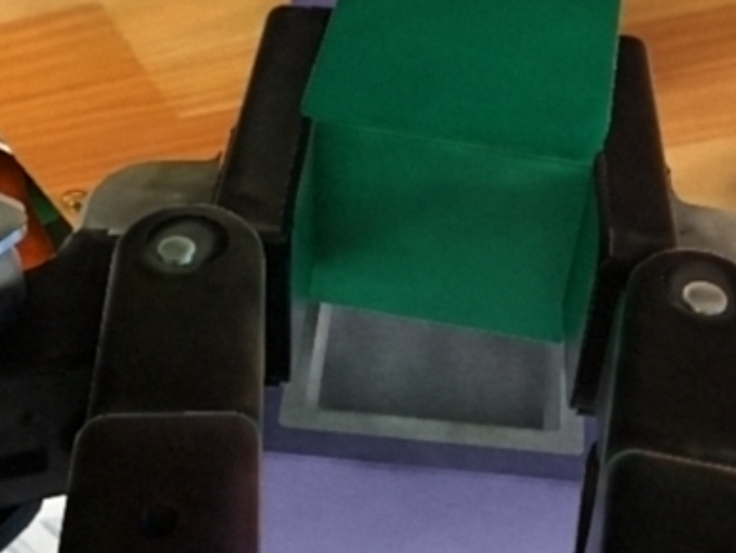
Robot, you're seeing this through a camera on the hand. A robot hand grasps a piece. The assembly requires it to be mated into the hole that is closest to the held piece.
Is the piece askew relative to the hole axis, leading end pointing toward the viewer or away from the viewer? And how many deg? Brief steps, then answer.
If it were straight, the piece would be seen about 39° from end-on
It's seen about 40° from end-on
Its rear end leans 40 - 39 = 1° away from the viewer, so its leading end points toward the viewer
So: 1° toward

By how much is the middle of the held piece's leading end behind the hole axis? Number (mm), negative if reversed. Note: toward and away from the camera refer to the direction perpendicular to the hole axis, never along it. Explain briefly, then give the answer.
Leading end at (451, 223), hole at (441, 314)
Gap along the axis ≈ 15.7 mm
Pushed straight in, it lands at (442, 302)
Its miss has a component of 11.6 px away from the viewer
Scale that way ≈ 6.62 px/mm
Offset = 11.6 / 6.62 = 1.8 mm
So: 1.8

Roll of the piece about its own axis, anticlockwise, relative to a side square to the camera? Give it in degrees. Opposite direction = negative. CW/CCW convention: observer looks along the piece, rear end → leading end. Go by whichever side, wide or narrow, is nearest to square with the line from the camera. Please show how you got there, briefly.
Across its leading end, its midline runs from (328, 202) to (576, 244)
Square to the camera, that would run from (326, 209) to (576, 237)
So it's rolled about 4° clockwise
So: -4

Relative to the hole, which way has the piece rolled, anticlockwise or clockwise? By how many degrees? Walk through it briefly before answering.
Across its leading end, its midline runs from (328, 202) to (576, 244)
Matched to the hole, that would run from (326, 211) to (576, 235)
So it's rolled about 6° clockwise
So: 6° clockwise

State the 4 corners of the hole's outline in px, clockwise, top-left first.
(335, 210), (562, 231), (560, 432), (304, 407)

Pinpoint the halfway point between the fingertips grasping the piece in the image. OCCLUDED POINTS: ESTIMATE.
(455, 78)

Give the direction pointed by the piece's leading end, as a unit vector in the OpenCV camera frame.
[-0.06, 0.70, 0.72]

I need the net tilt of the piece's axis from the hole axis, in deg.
1

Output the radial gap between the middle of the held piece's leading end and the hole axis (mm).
1.8
